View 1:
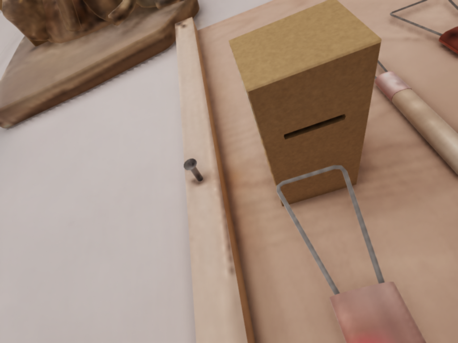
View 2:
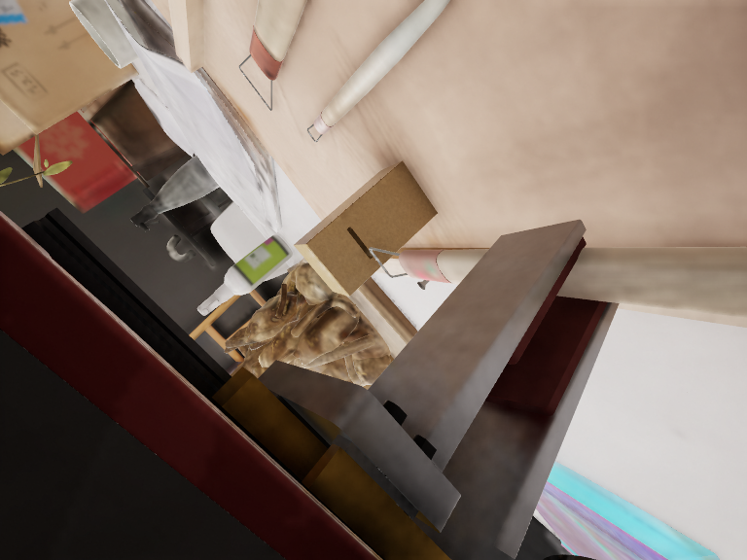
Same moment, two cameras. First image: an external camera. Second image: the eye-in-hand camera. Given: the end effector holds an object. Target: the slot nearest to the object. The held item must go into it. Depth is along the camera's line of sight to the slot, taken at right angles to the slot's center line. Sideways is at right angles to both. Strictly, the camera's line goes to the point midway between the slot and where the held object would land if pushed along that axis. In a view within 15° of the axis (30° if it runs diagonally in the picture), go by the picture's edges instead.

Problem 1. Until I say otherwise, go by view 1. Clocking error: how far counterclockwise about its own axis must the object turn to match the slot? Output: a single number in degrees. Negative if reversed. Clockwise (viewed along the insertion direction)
0
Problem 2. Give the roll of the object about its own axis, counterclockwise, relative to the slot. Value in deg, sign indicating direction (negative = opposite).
0
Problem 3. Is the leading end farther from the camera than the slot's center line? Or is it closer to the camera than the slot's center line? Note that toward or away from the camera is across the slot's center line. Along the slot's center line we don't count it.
Closer
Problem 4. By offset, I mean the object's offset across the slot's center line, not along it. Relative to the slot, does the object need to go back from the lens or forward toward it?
Back from the lens, 7.4 mm.
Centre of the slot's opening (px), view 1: [314, 127]
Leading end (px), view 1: [307, 173]
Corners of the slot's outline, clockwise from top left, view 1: [283, 134], [345, 113], [345, 119], [284, 140]
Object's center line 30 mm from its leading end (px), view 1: [350, 269]
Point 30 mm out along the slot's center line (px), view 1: [349, 192]
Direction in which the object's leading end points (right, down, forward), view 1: [-0.17, -0.78, 0.60]
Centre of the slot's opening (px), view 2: [360, 243]
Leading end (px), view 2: [379, 262]
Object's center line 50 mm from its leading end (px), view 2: [427, 265]
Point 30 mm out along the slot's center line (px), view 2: [380, 242]
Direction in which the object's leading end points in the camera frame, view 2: [-0.41, -0.07, 0.91]
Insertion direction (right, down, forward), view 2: [-0.40, -0.07, 0.91]
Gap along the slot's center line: 22.1 mm
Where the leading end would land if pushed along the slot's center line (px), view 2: [364, 261]
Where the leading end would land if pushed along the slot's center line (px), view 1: [286, 126]
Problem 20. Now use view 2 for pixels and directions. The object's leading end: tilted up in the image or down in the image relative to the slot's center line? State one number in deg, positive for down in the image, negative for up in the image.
0
